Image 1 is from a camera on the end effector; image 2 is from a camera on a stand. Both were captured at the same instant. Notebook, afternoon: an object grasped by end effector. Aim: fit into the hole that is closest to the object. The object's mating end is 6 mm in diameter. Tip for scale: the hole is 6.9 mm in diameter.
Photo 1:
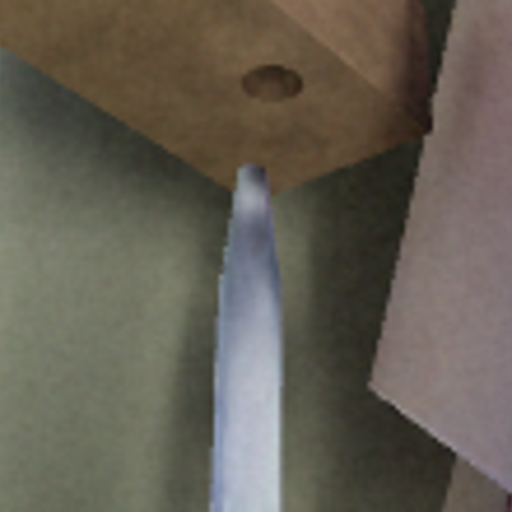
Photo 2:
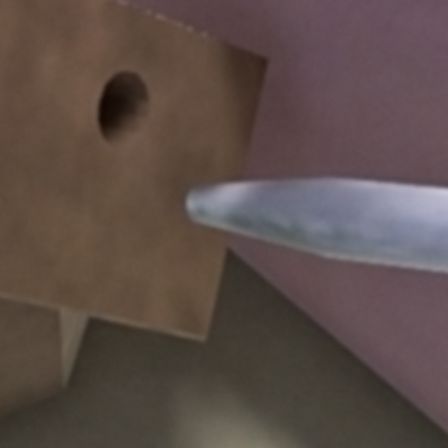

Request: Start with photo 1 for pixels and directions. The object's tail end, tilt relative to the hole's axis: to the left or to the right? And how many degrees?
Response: Right, 1°
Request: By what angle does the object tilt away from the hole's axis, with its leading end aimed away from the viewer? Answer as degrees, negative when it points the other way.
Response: 6
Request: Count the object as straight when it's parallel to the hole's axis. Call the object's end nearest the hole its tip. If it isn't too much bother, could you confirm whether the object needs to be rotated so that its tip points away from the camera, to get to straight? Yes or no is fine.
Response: No
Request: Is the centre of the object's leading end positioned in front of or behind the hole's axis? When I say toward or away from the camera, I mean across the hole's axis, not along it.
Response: Behind
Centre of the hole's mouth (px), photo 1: [272, 84]
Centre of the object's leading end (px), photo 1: [252, 172]
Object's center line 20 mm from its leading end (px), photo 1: [251, 325]
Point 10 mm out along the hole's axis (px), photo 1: [271, 160]
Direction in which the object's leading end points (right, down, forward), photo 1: [0.00, -0.91, 0.42]
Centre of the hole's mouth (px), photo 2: [123, 109]
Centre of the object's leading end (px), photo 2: [198, 203]
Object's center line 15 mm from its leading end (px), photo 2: [328, 215]
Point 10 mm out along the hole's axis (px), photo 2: [210, 124]
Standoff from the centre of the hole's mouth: 6.6 mm
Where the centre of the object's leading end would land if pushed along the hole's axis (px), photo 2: [142, 193]
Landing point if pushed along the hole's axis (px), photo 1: [253, 124]
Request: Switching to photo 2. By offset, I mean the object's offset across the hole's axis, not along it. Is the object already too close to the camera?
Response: No
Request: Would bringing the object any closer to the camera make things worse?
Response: No
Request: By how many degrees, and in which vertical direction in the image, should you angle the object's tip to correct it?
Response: 4° up
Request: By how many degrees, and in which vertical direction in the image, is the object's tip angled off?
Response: 4° down
